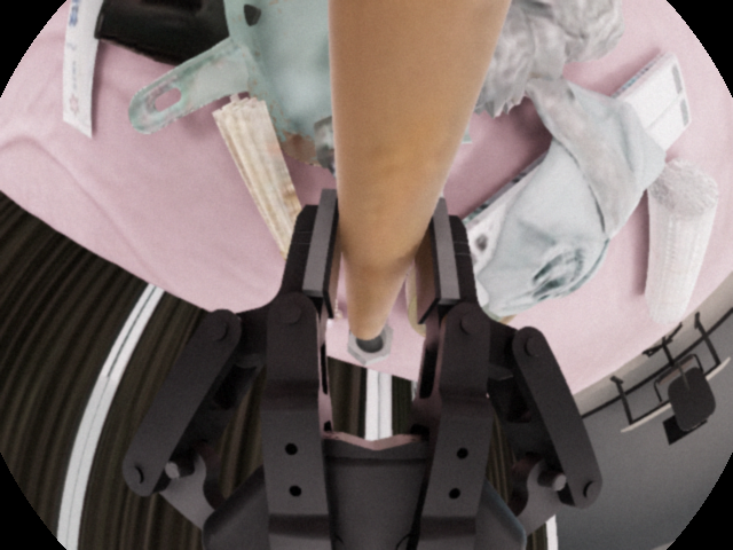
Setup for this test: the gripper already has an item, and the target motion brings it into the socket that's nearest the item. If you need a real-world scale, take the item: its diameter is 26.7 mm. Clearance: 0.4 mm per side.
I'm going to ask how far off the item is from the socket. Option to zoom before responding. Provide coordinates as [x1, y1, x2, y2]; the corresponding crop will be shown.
[320, 270, 450, 400]
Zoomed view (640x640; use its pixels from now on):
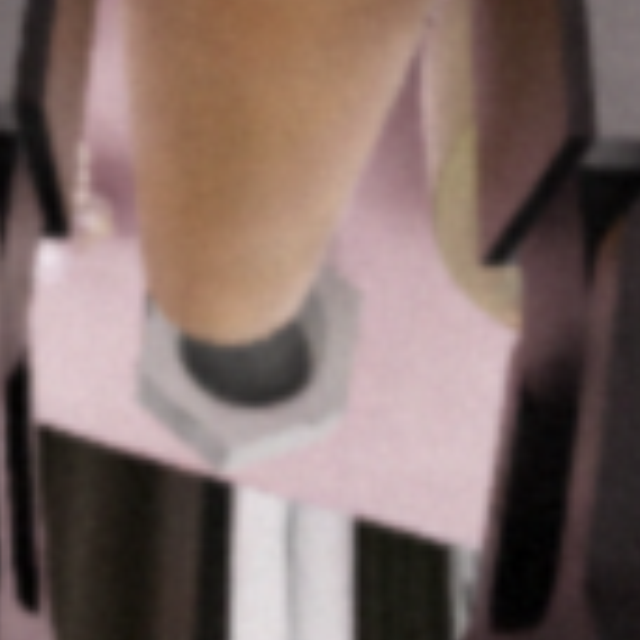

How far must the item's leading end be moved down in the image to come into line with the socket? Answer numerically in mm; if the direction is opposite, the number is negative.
+3.8

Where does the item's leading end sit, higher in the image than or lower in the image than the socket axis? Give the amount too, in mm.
higher, 3.8 mm

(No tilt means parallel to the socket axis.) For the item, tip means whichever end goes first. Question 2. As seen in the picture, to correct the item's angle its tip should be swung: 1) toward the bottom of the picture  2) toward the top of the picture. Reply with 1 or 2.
1

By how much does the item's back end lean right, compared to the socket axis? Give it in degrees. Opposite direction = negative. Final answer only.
-1

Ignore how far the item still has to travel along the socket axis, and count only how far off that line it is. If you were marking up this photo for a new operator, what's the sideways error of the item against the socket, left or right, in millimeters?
Left, 6.2 mm

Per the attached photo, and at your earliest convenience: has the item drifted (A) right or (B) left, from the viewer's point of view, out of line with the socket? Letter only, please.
B

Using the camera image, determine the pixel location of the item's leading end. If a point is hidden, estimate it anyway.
(227, 262)

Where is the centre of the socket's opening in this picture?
(252, 332)

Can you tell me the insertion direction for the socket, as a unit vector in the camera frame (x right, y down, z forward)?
[-0.06, 0.44, 0.90]

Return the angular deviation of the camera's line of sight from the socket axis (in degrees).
14°

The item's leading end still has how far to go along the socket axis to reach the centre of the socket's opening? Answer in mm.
Hard to tell when looking along the axis: about 9 to 35 mm. A side view would settle it.

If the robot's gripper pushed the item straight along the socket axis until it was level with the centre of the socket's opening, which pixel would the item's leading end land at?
(217, 311)
